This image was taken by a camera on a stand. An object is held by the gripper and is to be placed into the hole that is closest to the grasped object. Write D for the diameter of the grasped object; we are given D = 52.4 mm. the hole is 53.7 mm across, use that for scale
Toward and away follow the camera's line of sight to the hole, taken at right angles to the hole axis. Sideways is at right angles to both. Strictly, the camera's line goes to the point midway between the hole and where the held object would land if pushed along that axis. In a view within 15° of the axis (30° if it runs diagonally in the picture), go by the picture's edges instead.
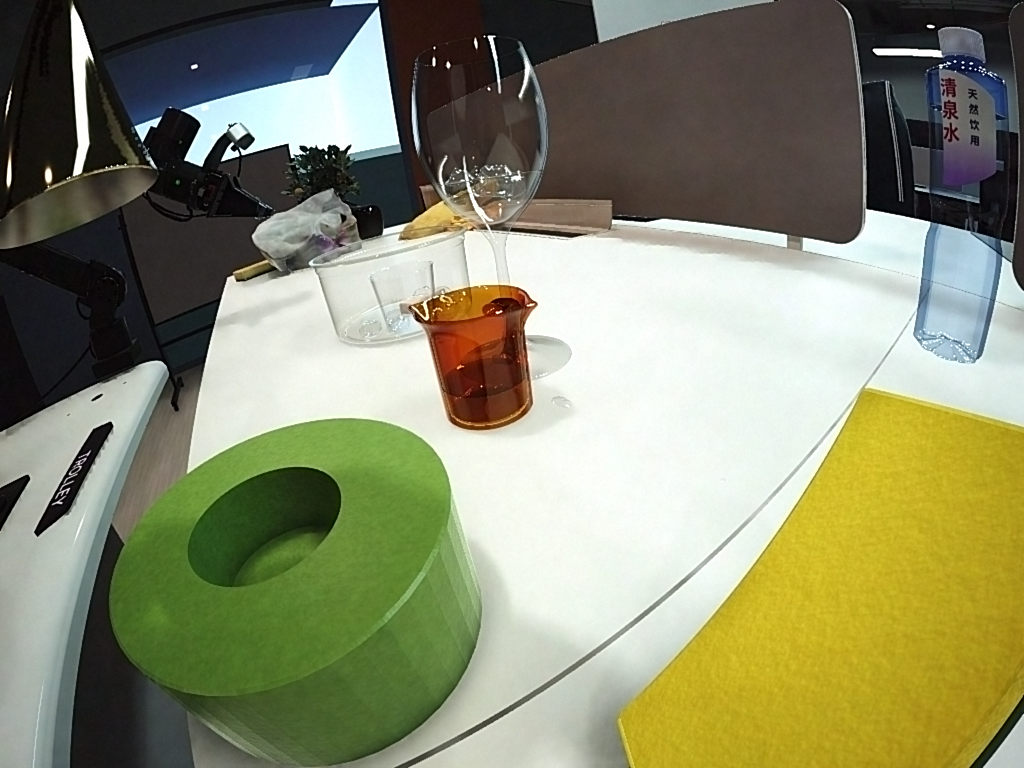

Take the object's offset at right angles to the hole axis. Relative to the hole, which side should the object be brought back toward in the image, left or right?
Right

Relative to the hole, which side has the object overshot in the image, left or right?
Left

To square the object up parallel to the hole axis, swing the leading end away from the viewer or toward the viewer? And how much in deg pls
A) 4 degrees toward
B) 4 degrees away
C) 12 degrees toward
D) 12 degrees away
B

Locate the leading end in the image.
[72, 208]

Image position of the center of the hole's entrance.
[260, 519]

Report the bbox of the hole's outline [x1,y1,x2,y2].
[187, 466, 341, 586]

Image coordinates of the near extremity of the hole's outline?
[296, 564]

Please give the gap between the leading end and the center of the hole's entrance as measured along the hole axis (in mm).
101.4 mm

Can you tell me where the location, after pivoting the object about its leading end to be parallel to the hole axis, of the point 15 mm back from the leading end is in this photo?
[62, 156]

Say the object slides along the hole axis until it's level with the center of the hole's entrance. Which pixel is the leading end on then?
[203, 525]
